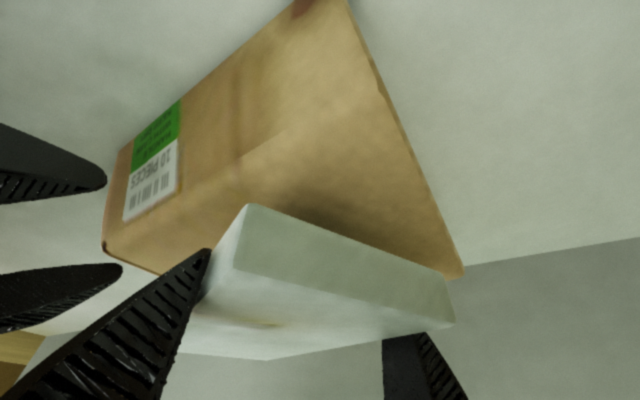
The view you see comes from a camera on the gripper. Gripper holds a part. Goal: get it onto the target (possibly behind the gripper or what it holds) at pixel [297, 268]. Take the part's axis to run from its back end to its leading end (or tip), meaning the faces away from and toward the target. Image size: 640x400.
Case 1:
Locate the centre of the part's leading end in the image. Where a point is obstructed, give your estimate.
(266, 300)
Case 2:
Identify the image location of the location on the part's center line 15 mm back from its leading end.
(261, 328)
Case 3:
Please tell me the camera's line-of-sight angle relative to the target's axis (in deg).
62
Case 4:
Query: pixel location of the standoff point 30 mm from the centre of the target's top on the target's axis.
(294, 314)
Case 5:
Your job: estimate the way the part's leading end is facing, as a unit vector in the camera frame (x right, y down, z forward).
[0.03, -0.78, 0.62]
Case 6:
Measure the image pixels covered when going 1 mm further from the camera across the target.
0.7
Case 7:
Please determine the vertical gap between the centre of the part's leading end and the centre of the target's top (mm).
22.5
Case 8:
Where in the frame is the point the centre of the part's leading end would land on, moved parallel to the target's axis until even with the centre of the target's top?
(270, 266)
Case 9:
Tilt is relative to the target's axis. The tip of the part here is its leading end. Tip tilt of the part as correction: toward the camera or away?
As correction, the tip should be tilted 5° away from the camera.
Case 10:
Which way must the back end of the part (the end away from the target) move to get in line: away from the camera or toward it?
Toward it
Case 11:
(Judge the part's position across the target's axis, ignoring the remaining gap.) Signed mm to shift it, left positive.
-17.4 mm
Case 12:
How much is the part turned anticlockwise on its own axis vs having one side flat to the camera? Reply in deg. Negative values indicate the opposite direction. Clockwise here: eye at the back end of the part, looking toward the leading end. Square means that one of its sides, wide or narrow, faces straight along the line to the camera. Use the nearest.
-21
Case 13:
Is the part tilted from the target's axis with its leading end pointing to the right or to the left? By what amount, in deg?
1 degree right
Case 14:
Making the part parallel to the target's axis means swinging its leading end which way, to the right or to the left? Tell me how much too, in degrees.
1 degree left
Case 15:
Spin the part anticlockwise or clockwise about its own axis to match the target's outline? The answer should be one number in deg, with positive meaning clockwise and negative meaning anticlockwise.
24
